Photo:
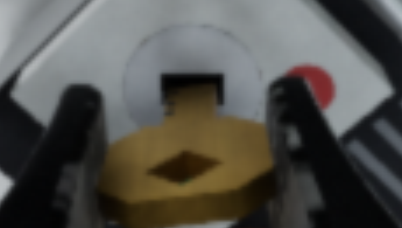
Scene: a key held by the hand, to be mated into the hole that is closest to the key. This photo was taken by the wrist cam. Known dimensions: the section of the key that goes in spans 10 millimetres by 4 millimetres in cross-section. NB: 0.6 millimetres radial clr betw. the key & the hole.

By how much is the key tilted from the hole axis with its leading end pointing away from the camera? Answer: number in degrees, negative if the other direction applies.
6
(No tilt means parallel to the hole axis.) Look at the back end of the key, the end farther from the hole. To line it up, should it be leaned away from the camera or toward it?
Away
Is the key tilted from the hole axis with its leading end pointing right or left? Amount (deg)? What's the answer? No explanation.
right, 1 deg
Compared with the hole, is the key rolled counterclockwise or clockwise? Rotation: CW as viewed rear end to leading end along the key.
counterclockwise
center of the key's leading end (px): (192, 90)
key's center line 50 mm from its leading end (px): (185, 198)
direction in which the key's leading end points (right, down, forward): [0.09, -0.21, 0.97]
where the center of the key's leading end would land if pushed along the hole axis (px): (192, 89)
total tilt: 6 deg
